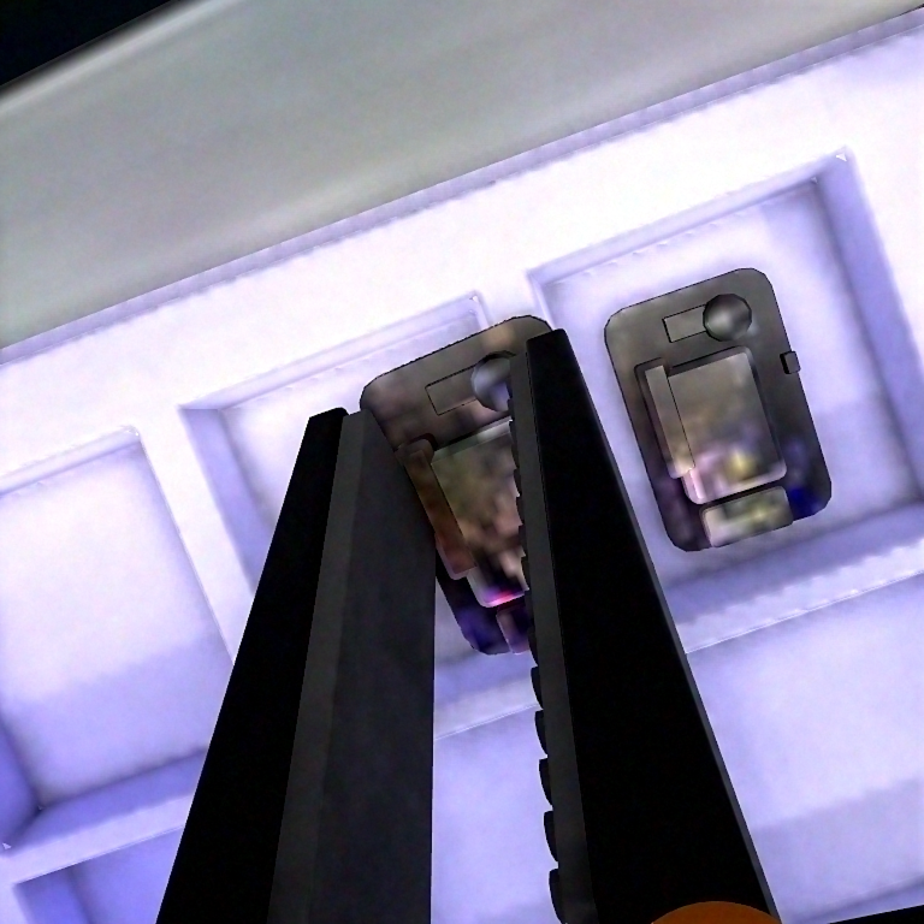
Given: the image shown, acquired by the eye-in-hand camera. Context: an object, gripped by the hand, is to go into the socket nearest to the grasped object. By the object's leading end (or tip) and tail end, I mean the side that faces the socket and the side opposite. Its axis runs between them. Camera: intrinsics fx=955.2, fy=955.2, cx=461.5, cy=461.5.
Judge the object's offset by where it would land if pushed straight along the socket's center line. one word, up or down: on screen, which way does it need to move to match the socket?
down
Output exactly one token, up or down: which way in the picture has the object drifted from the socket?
up
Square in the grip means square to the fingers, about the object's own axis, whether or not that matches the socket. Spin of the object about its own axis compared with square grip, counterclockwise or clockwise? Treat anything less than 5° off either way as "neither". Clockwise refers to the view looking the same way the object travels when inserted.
neither
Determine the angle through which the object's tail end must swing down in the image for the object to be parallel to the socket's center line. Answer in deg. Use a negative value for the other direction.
-7
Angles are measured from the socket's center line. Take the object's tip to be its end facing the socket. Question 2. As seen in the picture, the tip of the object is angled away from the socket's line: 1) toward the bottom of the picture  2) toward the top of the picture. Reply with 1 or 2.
2
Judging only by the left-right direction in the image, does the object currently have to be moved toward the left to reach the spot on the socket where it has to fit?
Yes
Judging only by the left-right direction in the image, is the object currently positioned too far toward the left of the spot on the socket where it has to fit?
No
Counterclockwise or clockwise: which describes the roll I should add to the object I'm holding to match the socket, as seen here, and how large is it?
Clockwise, 3°.
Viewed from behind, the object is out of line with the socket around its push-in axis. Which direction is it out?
Counterclockwise
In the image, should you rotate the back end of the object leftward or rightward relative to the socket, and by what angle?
Rightward, 4°
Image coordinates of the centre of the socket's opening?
(394, 526)
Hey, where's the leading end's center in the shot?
(508, 490)
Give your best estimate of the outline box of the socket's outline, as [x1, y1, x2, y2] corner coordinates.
[176, 289, 611, 748]
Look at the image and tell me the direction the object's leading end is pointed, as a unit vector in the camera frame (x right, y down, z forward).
[0.12, -0.24, 0.96]
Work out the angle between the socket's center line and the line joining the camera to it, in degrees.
13°
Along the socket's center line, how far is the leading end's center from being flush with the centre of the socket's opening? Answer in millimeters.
Hard to tell when looking along the axis: probably 6 to 22 mm. A side view would settle it.
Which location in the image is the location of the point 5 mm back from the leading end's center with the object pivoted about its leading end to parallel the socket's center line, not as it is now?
(508, 496)
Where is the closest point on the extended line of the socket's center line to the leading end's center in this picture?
(377, 553)
